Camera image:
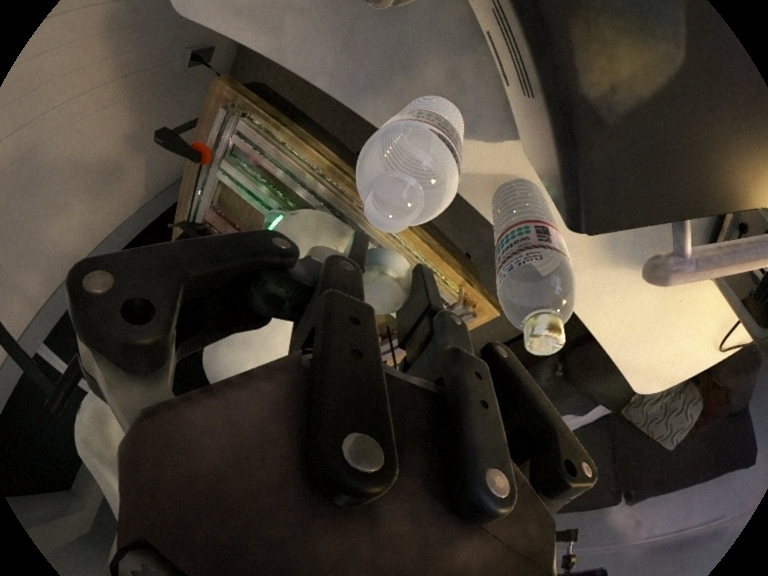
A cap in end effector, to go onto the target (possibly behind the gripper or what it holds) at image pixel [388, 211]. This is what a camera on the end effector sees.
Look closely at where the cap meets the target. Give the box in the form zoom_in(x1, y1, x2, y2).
zoom_in(310, 170, 460, 320)
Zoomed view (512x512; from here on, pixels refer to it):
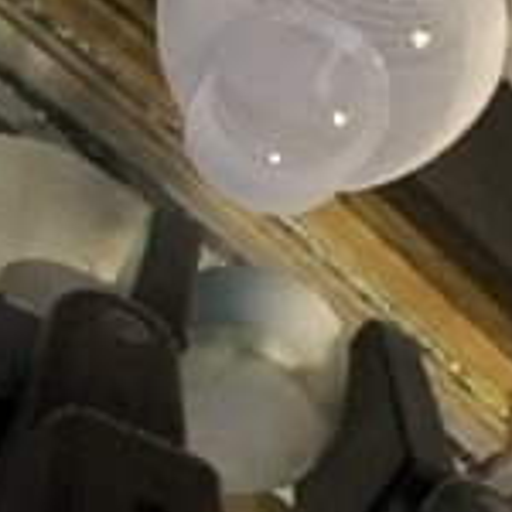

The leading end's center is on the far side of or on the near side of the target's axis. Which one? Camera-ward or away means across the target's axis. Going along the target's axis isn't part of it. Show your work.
Leading end at (245, 351), target at (267, 142)
Gap along the axis ≈ 23.5 mm
Pushed straight on, it lands at (285, 248)
Its miss has a component of 89.8 px to the far side
Scale that way ≈ 5.72 px/mm
Offset = 89.8 / 5.72 = 15.7 mm
Answer: Far side

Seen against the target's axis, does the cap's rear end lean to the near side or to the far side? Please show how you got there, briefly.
If it were straight, the cap would be seen about 44° from end-on
It's seen about 40° from end-on
Its rear end leans 44 - 40 = 4° to the near side, so its leading end points to the far side
Answer: Near side

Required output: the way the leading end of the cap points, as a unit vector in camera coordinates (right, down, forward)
[0.15, -0.66, 0.74]

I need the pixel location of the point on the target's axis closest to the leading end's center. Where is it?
(220, 238)
